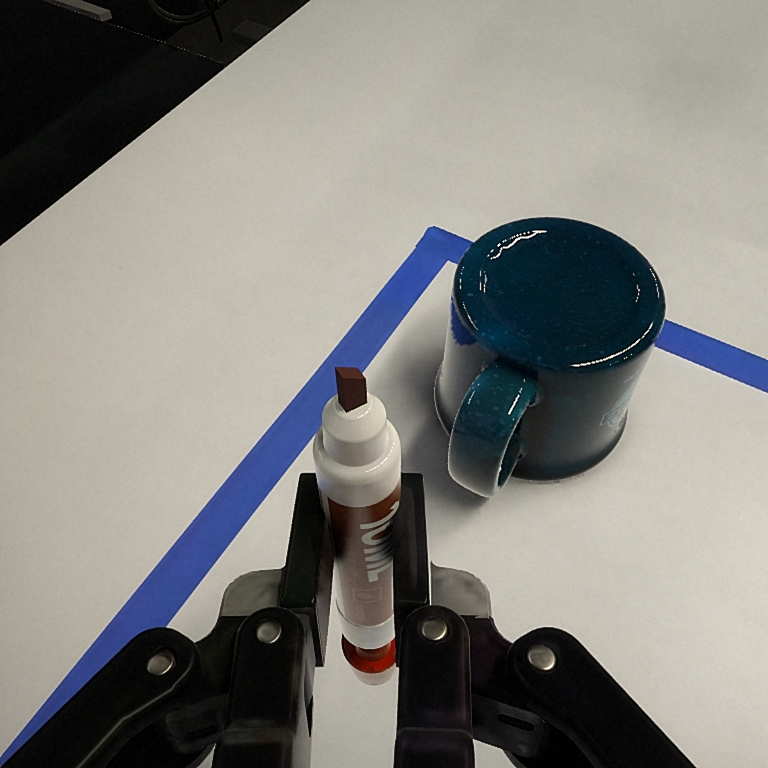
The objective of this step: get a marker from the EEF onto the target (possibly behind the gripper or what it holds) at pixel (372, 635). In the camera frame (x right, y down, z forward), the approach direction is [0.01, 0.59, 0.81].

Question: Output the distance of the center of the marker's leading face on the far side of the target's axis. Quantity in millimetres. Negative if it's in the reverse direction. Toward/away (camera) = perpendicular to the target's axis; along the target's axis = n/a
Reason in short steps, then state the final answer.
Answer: Lower end at [370, 618], target at [372, 635]
Gap along the axis ≈ 5.9 mm
Pushed straight on, it lands at [370, 625]
Its miss has a component of 9.9 px farther from the camera
Scale that way ≈ 3.39 px/mm
Offset = 9.9 / 3.39 = 2.9 mm
Final answer: +2.9
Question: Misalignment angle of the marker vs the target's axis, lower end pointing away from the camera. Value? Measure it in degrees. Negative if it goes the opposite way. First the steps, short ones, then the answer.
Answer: Lower end at [370, 618]
50 mm back along its center line: [363, 539]
If it were straight, that would be at [364, 547]
The difference has a component of 8.9 px farther from the camera
At about 3.94 px/mm, that's 8.9 / 3.94 = 2.3 mm
Its back end leans asin(2.3 / 50) = 3° that way, so its lower end points closer to the camera
Final answer: -3
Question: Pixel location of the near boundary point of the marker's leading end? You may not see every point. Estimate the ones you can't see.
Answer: [372, 649]
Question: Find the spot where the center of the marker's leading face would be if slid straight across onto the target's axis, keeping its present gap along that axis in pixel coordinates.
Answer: [371, 628]
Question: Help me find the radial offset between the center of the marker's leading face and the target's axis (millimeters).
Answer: 2.9 mm
